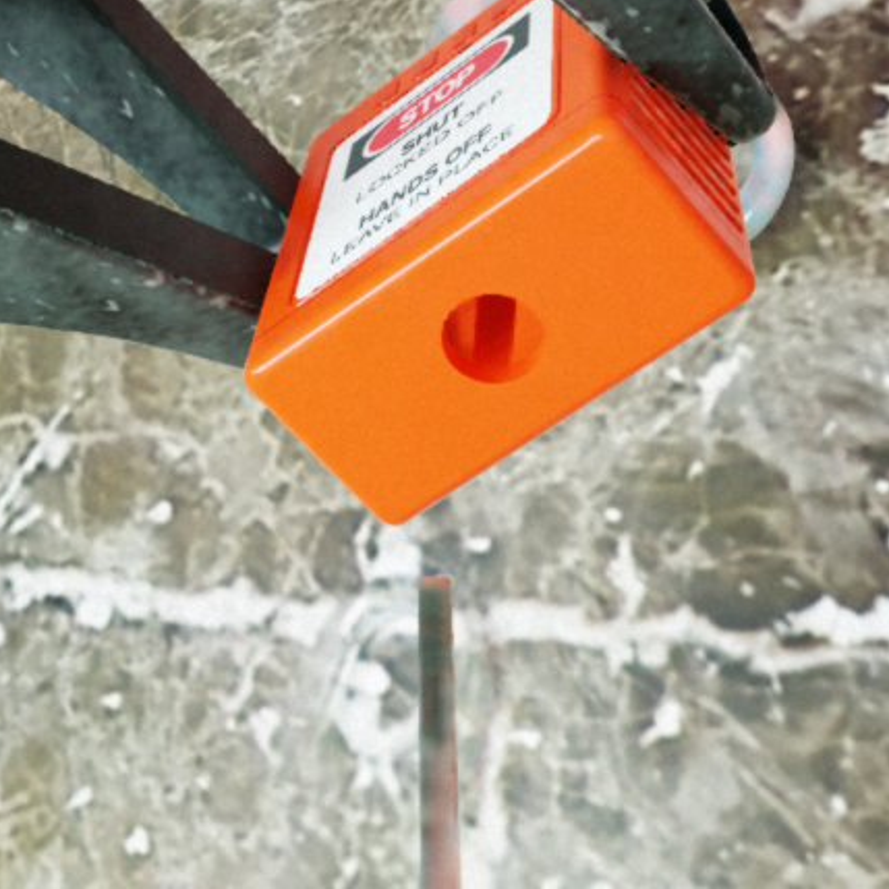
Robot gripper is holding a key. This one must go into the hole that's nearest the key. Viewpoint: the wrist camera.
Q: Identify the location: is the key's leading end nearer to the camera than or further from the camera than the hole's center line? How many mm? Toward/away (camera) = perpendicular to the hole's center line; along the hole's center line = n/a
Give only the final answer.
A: further, 2.5 mm
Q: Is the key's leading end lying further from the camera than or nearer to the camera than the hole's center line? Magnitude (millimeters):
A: further, 2.5 mm
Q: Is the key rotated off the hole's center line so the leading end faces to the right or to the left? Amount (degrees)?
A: left, 4°
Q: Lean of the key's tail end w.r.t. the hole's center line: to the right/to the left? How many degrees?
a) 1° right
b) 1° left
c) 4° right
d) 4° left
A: c
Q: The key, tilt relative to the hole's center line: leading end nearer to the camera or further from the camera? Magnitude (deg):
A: nearer, 1°
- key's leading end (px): (434, 591)
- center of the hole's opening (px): (493, 339)
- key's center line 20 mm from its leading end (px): (439, 829)
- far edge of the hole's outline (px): (489, 383)
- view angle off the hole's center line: 32°
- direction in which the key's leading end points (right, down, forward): [-0.01, -0.43, 0.90]
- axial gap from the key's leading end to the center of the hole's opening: 28.3 mm
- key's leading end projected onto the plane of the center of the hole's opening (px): (456, 362)
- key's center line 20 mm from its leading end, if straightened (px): (412, 822)
